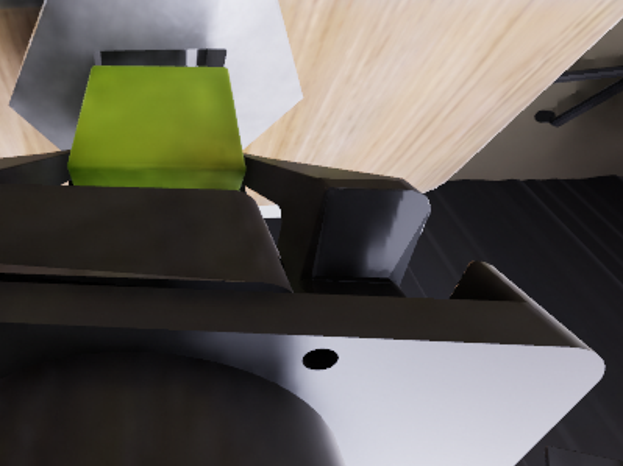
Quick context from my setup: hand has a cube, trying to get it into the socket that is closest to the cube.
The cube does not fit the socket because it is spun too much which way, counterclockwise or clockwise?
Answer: counterclockwise
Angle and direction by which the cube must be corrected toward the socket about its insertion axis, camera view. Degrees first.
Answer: 2° clockwise
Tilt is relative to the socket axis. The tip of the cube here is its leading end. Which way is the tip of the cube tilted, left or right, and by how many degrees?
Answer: Right, 6 degrees
